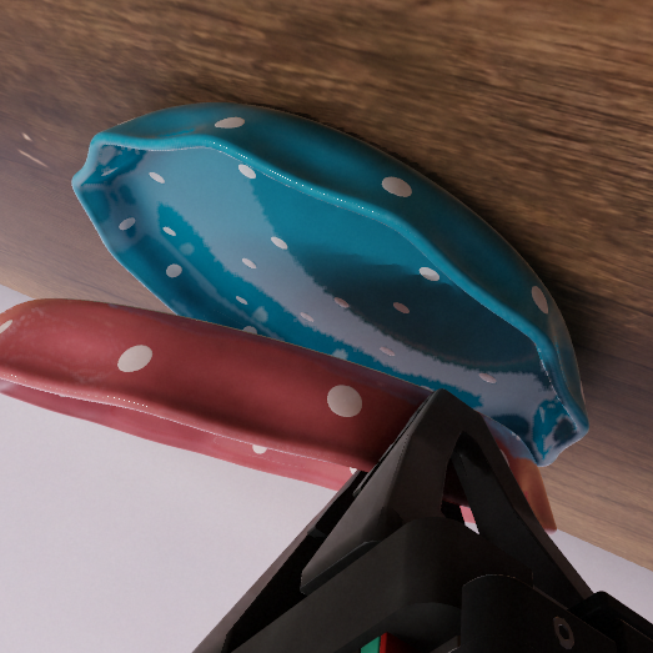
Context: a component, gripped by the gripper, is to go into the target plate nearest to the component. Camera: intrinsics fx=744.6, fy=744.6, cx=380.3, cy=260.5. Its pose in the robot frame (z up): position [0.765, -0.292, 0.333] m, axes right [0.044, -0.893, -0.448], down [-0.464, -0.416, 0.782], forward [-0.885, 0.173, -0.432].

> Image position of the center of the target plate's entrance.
(314, 328)
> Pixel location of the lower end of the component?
(276, 388)
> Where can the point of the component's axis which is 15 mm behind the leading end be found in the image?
(263, 431)
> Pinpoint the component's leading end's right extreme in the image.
(509, 454)
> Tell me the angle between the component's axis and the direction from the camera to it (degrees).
82 degrees
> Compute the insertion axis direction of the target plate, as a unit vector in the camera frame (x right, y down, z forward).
[0.45, -0.78, 0.43]
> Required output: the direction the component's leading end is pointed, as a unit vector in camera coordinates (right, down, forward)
[0.24, -0.91, 0.33]
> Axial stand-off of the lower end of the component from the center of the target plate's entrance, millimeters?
26.2 mm
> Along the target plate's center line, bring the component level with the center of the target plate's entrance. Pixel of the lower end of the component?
(313, 326)
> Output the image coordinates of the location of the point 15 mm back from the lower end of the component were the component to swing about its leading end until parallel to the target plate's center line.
(253, 426)
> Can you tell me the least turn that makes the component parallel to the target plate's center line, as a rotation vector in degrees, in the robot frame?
[-13, 8, 0]
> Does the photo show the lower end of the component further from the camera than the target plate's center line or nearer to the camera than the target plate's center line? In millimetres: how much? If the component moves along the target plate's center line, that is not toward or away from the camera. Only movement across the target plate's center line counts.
Nearer, 1.2 mm
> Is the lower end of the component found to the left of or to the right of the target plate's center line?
Left
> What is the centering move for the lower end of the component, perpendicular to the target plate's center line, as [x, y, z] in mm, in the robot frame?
[-1.3, -0.6, 0.0]
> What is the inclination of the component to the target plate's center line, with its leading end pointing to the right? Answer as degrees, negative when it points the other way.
-14
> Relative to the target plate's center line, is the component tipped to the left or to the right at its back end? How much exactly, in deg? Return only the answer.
Right, 14 degrees
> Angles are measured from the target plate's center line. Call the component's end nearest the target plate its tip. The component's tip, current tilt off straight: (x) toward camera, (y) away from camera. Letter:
x
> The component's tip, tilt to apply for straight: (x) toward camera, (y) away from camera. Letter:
y
